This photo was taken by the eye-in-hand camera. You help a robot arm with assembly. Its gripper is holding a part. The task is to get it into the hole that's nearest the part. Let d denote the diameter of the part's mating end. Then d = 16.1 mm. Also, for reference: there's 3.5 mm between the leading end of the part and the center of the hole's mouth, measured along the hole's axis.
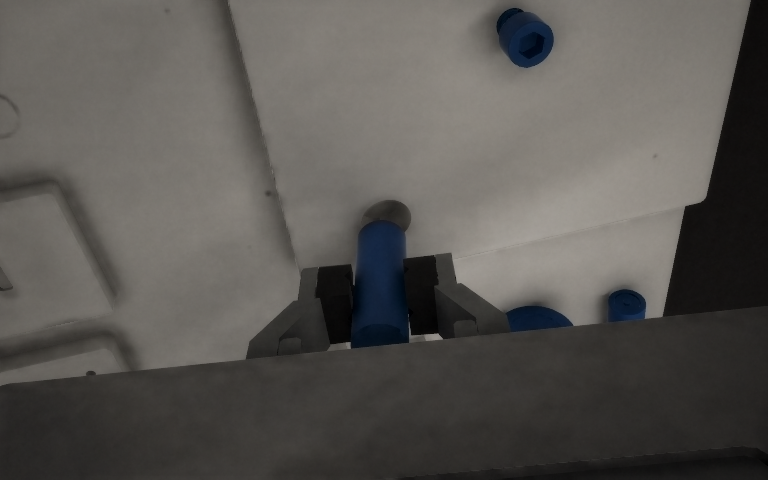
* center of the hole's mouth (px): (386, 221)
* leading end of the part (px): (381, 239)
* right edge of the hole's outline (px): (410, 212)
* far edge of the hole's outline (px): (392, 239)
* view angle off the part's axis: 35 degrees
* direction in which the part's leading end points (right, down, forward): [0.01, -0.58, 0.82]
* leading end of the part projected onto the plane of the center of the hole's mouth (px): (379, 233)

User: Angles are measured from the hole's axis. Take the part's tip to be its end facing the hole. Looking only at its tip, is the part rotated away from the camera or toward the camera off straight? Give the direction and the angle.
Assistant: Away from the camera, 6°

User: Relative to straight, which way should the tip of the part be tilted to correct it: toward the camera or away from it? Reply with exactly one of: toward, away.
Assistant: toward

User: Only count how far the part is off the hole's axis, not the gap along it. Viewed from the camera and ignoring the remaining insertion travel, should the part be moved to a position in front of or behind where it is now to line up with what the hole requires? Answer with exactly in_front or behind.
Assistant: in_front

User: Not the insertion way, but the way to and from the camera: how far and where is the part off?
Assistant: 4 mm too far from the camera
